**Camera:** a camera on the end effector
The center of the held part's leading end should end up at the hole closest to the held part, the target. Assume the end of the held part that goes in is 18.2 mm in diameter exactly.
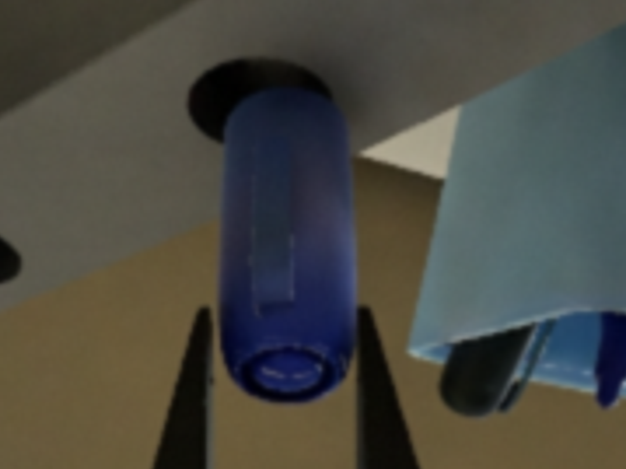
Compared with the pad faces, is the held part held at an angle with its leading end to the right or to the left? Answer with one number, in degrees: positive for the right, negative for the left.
0

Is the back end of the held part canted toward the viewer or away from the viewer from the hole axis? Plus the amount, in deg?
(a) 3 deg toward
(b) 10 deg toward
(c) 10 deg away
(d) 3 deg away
b

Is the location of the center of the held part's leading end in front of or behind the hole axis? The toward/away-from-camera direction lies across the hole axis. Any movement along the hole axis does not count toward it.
Behind

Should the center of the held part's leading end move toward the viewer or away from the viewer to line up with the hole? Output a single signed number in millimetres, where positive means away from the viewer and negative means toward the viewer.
-2.0

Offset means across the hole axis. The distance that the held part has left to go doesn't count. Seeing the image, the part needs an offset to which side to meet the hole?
The left

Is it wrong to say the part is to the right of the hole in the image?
No
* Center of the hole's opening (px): (260, 107)
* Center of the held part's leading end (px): (286, 132)
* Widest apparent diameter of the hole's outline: 147 px
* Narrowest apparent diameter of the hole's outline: 95 px
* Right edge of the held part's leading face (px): (348, 133)
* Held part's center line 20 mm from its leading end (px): (286, 230)
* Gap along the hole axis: 2.8 mm
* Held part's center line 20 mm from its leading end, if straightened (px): (285, 246)
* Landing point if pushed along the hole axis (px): (287, 117)
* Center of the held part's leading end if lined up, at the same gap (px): (260, 122)
